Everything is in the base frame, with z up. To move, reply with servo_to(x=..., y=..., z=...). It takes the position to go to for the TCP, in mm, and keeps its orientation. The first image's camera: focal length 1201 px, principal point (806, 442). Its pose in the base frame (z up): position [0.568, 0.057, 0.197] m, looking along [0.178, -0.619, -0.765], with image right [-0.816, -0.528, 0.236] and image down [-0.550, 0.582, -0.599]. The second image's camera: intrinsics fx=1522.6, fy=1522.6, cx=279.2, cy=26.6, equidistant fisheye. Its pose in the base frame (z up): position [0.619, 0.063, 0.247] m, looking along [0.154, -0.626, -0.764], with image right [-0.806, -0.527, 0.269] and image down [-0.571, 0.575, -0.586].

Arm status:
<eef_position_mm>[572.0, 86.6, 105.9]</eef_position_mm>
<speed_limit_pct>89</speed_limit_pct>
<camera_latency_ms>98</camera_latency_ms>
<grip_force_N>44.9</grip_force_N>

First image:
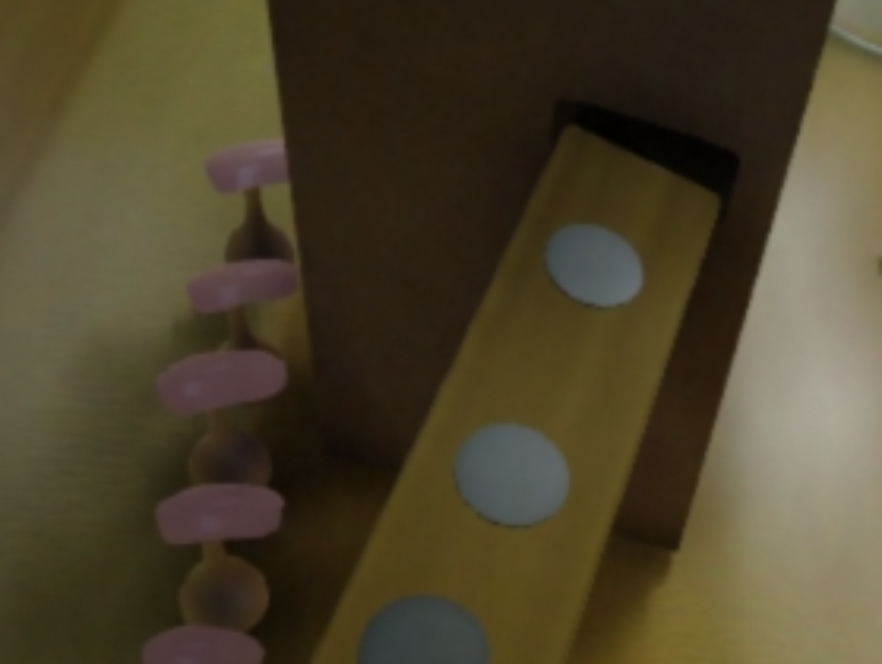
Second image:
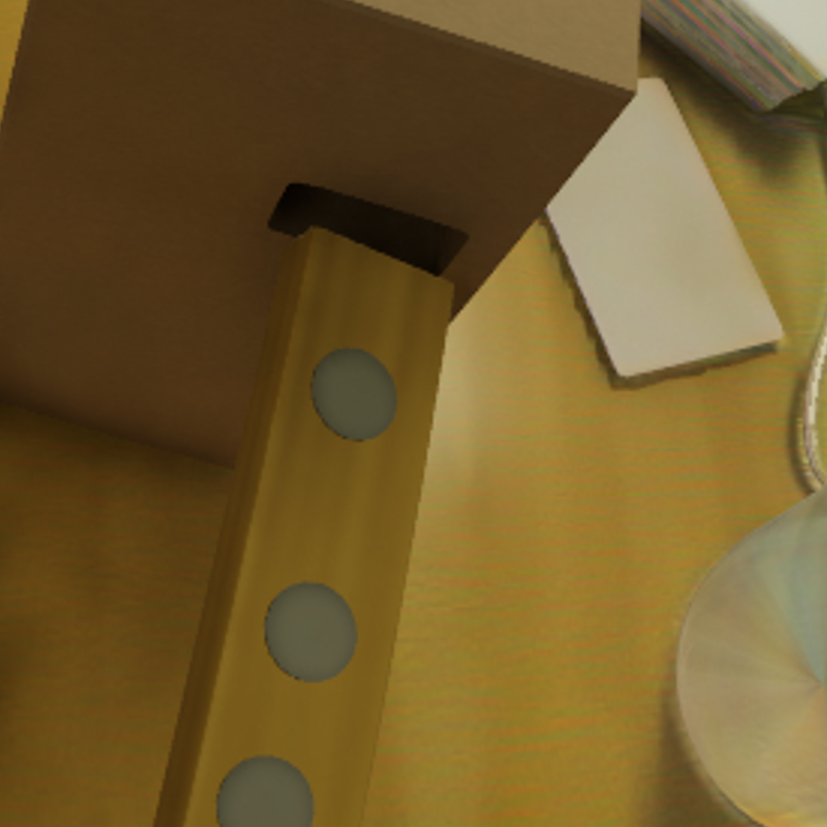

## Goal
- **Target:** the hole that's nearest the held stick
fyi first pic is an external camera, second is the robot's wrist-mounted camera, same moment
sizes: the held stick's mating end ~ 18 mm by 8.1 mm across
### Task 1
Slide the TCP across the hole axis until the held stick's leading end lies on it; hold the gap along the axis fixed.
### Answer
servo_to(x=572.4, y=86.8, z=104.2)
